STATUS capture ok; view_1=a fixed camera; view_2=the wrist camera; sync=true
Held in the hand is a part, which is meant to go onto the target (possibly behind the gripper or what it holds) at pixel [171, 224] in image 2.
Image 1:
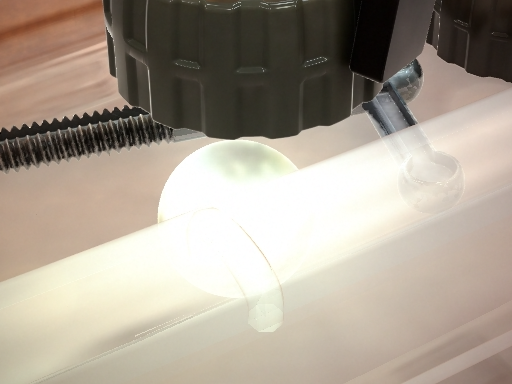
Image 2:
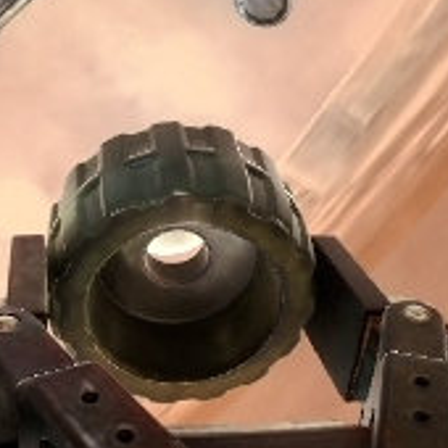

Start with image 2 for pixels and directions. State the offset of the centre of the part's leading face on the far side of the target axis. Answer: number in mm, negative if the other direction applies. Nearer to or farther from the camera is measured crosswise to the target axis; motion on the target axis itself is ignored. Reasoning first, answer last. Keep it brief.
Image 2: leading end at (173, 235), target at (171, 224)
Image 1: leading end at (249, 61), target at (237, 157)
Let g be the gap along the axis, d the offset away from image 2's camera, and s the offset to the right in image 2
s ≈ -0.1 mm
In image 2 it looks 2.6 mm out along the axis: 0.55 g + 0.83 d = 2.6
In image 1 it looks 21.0 mm out along the axis: 0.78 g - 0.6 d - 0.18 s = 21.0
Solving: g = 19.4 mm, d = -9.7 mm
Answer: -9.7
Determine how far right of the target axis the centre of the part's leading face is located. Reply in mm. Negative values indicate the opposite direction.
-0.1
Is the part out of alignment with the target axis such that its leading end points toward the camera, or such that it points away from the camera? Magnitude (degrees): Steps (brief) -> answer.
If it were straight, the part would be seen about 34° from end-on
It's seen about 33° from end-on
Its tail end leans 34 - 33 = 1° toward the camera, so its leading end points away from the camera
Answer: away, 1°
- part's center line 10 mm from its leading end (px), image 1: (249, 21)
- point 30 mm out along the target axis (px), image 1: (236, 43)
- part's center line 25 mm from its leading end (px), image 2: (182, 297)
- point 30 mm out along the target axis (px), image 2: (184, 293)
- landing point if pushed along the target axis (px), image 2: (165, 194)
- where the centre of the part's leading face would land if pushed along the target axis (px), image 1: (249, 132)
